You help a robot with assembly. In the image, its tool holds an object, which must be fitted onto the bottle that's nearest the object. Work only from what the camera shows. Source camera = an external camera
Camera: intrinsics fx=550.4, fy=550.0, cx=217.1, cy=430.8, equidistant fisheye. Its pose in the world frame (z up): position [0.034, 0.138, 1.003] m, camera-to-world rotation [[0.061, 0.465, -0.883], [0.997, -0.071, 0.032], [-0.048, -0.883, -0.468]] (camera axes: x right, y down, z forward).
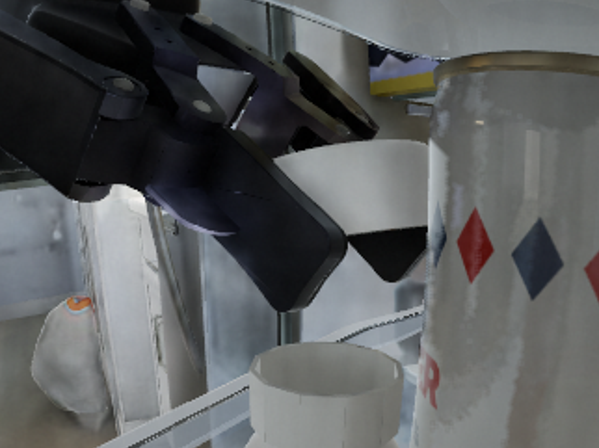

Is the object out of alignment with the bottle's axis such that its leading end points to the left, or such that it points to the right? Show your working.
Leading end at (352, 234)
10 mm back along its center line: (345, 193)
If it were straight, that would be at (353, 192)
The difference has a component of 7.3 px to the left
At about 4.26 px/mm, that's 7.3 / 4.26 = 1.7 mm
Its upper end leans asin(1.7 / 10) = 10° that way, so its leading end points to the right
Final answer: right
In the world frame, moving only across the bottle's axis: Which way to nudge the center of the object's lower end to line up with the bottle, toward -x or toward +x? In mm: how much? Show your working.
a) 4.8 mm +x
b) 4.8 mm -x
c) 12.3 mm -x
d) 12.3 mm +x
Move to the right ≈ -5.5 mm, along [0.27, 0.96, 0.00]
Move away from the viewer ≈ -6.5 mm, along [-0.96, 0.27, 0.00]
x: -5.5 × 0.27 + -6.5 × -0.96 = 4.8 mm
Final answer: a
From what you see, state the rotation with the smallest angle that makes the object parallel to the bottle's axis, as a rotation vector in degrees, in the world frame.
[-7, 10, 0]
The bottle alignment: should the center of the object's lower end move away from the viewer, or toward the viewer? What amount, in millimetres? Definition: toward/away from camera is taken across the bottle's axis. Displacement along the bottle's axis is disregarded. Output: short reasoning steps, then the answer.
Leading end at (352, 234), bottle at (327, 365)
Gap along the axis ≈ 31.2 mm
Pushed straight on, it lands at (349, 357)
Its miss has a component of 9.1 px away from the viewer
Scale that way ≈ 1.41 px/mm
Offset = 9.1 / 1.41 = 6.5 mm
Final answer: toward, 6.5 mm
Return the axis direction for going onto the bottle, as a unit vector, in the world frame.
[0.00, 0.00, -1.00]
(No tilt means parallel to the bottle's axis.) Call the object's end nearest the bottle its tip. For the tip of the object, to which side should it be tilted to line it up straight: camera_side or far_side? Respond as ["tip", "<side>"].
["tip", "far_side"]
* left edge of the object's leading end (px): (262, 248)
